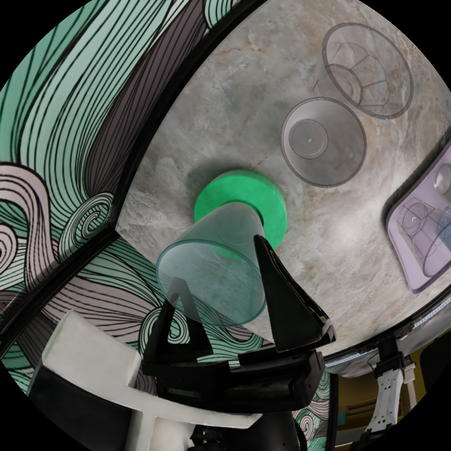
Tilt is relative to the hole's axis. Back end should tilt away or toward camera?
away
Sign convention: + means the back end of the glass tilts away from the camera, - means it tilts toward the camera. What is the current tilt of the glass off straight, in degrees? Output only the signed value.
-6
